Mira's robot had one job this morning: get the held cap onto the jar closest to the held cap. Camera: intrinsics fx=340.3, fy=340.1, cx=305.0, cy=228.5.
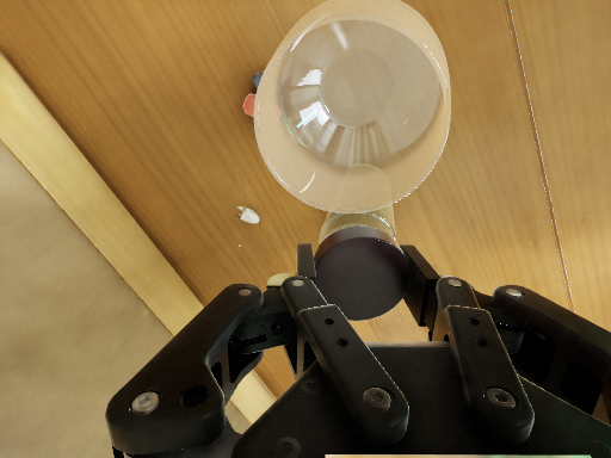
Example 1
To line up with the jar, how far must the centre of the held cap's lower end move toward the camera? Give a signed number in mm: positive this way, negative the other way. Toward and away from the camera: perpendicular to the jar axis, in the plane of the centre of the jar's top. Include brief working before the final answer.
Leading end at [356, 267], jar at [356, 256]
Gap along the axis ≈ 13.9 mm
Pushed straight on, it lands at [357, 251]
Its miss has a component of 4.3 px toward the camera
Scale that way ≈ 1.63 px/mm
Offset = 4.3 / 1.63 = 2.6 mm
Final answer: -2.6
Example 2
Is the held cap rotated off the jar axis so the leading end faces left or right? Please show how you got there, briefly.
Leading end at [356, 267]
10 mm back along its center line: [360, 279]
If it were straight, that would be at [355, 281]
The difference has a component of 4.5 px right
At about 2.27 px/mm, that's 4.5 / 2.27 = 2.0 mm
Its tail end leans asin(2.0 / 10) = 12° that way, so its leading end points left
Final answer: Left
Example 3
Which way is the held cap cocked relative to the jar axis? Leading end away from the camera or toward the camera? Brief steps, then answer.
Leading end at [356, 267]
10 mm back along its center line: [360, 279]
If it were straight, that would be at [355, 281]
The difference has a component of 1.5 px toward the camera
At about 1.78 px/mm, that's 1.5 / 1.78 = 0.8 mm
Its tail end leans asin(0.8 / 10) = 5° that way, so its leading end points away from the camera
Final answer: Away
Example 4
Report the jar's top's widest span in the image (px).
76 px
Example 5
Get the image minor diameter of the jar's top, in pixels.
61 px
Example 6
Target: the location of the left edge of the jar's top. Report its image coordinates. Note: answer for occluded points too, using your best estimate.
[318, 252]
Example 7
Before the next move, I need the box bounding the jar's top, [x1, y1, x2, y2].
[319, 223, 394, 285]
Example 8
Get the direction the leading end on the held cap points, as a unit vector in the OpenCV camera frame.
[-0.03, -0.42, 0.91]
